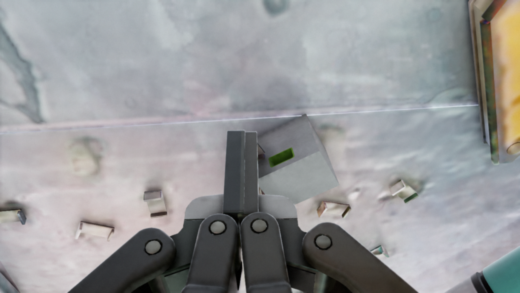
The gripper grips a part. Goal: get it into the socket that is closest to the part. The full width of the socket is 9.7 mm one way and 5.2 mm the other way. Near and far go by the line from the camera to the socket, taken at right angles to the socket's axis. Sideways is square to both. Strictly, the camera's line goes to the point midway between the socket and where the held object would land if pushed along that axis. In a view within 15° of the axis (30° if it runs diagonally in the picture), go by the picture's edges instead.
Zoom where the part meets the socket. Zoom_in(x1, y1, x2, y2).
zoom_in(200, 110, 320, 230)
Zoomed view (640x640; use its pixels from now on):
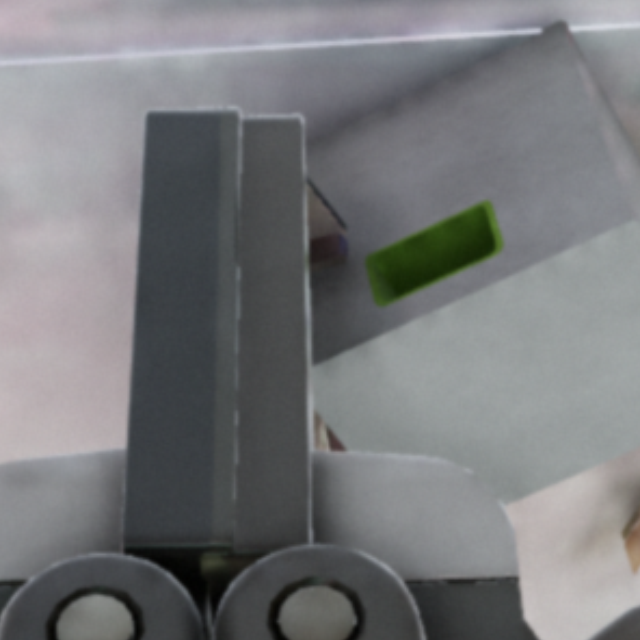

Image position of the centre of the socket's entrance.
(433, 253)

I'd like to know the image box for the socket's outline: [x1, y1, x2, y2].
[370, 203, 498, 304]

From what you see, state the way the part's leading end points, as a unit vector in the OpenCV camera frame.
[0.41, 0.52, 0.75]

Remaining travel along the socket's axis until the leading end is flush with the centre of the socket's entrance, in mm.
1.8 mm

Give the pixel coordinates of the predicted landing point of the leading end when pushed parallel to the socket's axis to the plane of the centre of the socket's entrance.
(312, 270)

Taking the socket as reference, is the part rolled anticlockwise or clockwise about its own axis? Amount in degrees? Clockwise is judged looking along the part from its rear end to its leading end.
Clockwise, 13°

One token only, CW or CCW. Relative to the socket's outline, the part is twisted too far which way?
CW

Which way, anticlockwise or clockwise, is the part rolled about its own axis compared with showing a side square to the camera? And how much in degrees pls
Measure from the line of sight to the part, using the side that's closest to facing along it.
Clockwise, 32°

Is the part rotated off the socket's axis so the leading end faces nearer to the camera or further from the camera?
Further

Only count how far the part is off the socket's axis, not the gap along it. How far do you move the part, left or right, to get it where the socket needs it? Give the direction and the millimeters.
8.3 mm right

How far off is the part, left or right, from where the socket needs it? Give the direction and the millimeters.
8.3 mm left

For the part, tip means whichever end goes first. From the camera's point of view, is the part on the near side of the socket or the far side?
The far side.

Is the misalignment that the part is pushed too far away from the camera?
Yes
